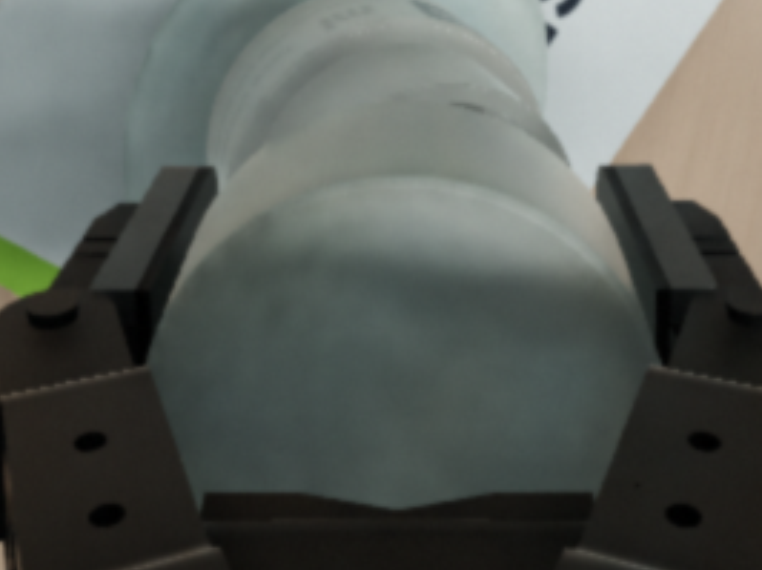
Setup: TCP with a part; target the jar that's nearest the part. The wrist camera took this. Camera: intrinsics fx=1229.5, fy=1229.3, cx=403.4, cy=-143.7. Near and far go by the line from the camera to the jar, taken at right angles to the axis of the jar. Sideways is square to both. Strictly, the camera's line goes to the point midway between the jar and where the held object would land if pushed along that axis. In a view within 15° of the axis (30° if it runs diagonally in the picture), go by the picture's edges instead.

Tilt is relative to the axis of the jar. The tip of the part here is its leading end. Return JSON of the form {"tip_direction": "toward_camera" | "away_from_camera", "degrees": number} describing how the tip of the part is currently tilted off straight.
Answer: {"tip_direction": "away_from_camera", "degrees": 11}
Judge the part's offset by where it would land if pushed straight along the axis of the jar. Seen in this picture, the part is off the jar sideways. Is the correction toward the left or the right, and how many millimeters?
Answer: Toward the right, 8.8 mm
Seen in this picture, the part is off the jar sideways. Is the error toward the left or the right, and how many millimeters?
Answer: Toward the left, 8.8 mm
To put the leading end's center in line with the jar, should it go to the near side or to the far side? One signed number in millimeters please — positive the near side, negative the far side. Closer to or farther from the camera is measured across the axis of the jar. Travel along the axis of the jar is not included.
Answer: -8.1
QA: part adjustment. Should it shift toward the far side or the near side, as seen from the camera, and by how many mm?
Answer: Far side, 8.1 mm
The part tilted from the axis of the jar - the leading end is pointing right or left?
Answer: Right
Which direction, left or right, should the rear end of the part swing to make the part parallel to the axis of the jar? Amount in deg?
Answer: Right, 15 degrees
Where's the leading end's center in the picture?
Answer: [405, 315]
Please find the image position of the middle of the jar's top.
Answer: [435, 235]
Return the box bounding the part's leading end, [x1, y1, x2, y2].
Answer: [180, 99, 630, 522]
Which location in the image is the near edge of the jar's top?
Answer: [353, 114]
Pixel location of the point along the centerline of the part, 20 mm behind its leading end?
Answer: [403, 414]
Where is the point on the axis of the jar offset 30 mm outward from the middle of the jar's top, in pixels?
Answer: [521, 350]
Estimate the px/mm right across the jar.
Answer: 7.3
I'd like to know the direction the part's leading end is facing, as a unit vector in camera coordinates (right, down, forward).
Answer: [0.01, -0.14, 0.99]
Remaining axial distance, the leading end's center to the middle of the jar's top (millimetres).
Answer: 22.6 mm
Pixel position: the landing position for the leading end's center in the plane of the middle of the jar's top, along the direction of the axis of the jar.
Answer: [353, 231]
